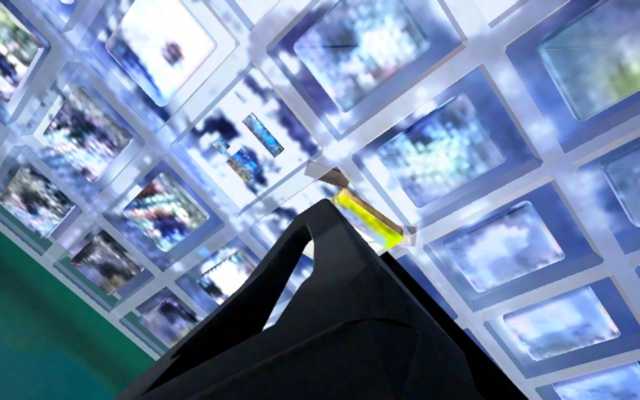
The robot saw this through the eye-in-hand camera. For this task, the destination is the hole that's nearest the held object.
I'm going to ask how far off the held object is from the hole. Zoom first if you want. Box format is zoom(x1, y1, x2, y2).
zoom(230, 20, 570, 360)
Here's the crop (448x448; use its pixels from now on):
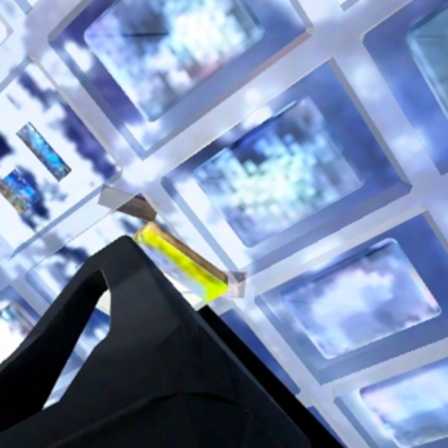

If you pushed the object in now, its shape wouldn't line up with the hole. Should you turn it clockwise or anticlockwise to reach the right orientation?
Turn it clockwise.

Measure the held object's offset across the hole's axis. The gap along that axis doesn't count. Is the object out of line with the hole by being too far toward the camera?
Yes

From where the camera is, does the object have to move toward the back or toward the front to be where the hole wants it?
back

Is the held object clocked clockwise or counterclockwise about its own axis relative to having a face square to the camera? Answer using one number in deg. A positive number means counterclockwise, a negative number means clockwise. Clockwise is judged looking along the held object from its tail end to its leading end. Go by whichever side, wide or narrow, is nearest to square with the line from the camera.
-30

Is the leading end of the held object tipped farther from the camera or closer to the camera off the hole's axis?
Closer
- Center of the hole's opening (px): [117, 283]
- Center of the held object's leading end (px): [151, 279]
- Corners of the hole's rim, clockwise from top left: [21, 275], [140, 191], [221, 292], [99, 357]
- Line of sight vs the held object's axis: 45 deg
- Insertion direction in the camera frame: [0.20, -0.45, 0.87]
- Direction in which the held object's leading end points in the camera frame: [0.20, -0.62, 0.76]
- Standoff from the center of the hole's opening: 5.3 mm
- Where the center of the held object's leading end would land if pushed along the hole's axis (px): [154, 269]
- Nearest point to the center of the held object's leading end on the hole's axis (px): [113, 293]
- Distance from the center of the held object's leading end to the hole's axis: 12.2 mm
